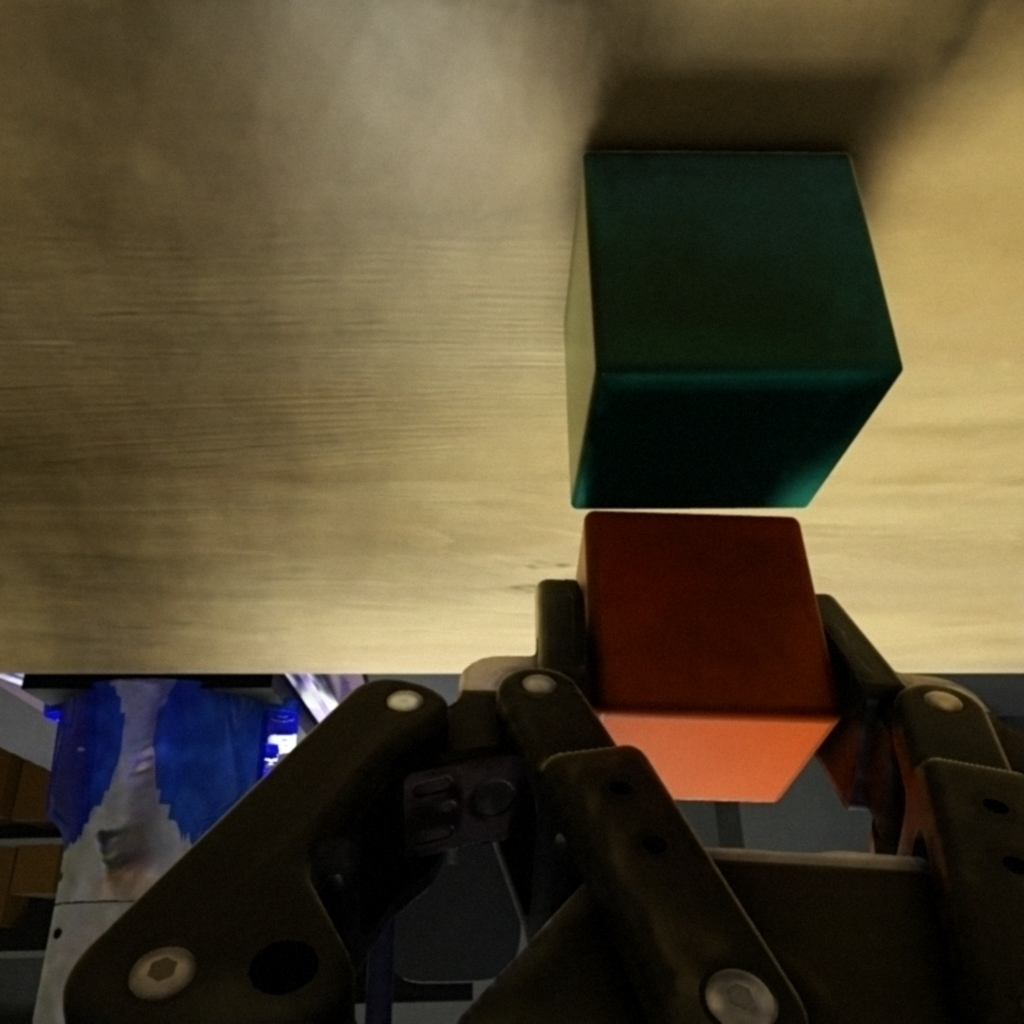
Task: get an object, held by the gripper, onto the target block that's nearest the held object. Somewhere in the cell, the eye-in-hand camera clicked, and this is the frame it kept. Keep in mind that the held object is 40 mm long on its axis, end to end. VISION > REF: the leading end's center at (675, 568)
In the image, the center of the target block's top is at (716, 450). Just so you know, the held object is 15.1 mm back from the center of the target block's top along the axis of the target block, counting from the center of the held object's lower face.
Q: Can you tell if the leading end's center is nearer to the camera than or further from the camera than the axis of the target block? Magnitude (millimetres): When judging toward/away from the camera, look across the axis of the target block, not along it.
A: 18.3 mm further
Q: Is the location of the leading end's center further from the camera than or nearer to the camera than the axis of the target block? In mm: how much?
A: 18.3 mm further
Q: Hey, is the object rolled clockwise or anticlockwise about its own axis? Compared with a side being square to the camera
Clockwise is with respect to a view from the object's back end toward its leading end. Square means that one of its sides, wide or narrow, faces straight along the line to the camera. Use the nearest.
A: clockwise
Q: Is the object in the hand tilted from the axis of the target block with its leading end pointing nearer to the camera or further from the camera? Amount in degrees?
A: 11 deg further
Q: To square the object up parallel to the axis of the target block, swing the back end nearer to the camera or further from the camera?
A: further
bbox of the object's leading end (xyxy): [569, 505, 801, 620]
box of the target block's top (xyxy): [570, 370, 908, 512]
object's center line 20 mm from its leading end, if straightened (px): (685, 666)
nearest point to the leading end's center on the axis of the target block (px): (726, 523)
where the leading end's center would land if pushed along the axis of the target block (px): (668, 500)
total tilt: 11 deg
